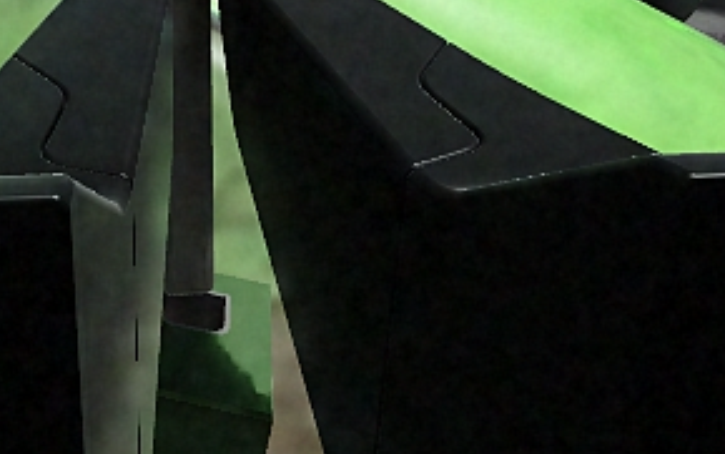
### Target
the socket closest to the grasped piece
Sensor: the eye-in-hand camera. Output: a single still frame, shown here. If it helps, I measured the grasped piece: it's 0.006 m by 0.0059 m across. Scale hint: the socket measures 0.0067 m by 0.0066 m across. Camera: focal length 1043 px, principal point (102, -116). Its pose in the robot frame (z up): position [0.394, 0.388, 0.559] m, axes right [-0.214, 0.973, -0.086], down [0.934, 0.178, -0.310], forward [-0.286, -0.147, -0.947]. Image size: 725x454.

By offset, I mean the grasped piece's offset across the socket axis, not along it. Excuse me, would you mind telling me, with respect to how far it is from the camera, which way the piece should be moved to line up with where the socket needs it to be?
Nearer the camera
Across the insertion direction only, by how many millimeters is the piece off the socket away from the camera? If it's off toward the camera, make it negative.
+3.4 mm
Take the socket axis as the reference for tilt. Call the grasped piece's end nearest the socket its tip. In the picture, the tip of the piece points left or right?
right
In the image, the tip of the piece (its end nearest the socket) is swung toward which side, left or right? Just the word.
right
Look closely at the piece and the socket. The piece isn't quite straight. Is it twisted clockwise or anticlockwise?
anticlockwise
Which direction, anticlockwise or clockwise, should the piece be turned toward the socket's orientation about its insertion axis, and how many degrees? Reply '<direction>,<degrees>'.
clockwise,12
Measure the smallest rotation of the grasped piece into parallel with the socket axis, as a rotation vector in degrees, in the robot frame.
[-5, -2, -9]
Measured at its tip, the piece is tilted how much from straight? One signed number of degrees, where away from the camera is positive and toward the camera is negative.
+2°
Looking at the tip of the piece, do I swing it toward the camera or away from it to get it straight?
Toward
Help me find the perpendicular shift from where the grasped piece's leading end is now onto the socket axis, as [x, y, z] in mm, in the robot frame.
[1.7, 1.5, 3.0]
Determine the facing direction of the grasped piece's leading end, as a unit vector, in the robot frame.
[0.83, 0.17, -0.53]
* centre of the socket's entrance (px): (195, 308)
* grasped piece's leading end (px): (186, 283)
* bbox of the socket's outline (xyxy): [162, 284, 226, 333]
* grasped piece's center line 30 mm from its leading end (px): (182, 39)
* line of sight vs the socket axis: 56°
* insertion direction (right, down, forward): [-0.14, 0.96, 0.23]
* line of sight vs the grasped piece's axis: 55°
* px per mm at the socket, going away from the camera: 5.4
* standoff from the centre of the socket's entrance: 0.6 mm
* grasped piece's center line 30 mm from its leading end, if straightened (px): (230, 41)
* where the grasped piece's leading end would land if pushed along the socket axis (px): (185, 287)
